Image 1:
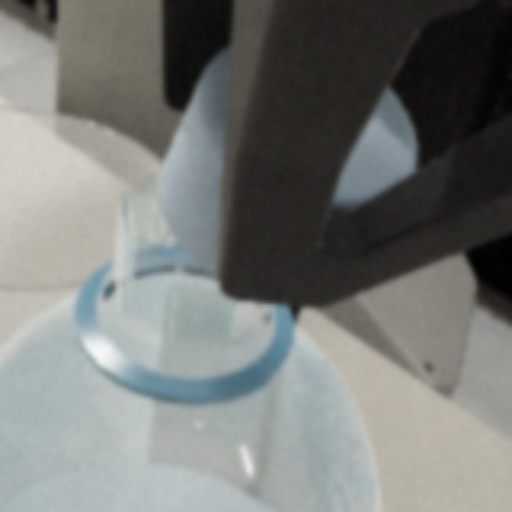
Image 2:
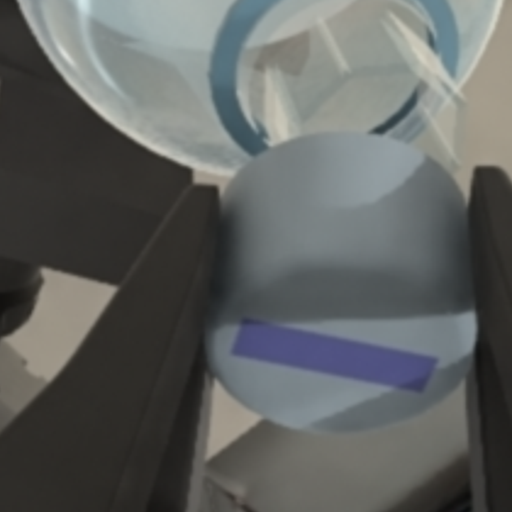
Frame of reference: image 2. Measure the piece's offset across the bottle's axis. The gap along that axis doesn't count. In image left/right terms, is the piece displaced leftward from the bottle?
Yes
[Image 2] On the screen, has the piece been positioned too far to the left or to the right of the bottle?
It has been positioned too far to the left.
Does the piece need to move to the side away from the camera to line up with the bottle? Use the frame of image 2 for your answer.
No
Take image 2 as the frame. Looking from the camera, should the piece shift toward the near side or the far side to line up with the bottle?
Near side
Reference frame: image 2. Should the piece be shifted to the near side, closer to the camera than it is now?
Yes
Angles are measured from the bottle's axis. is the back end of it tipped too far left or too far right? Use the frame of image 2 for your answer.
left
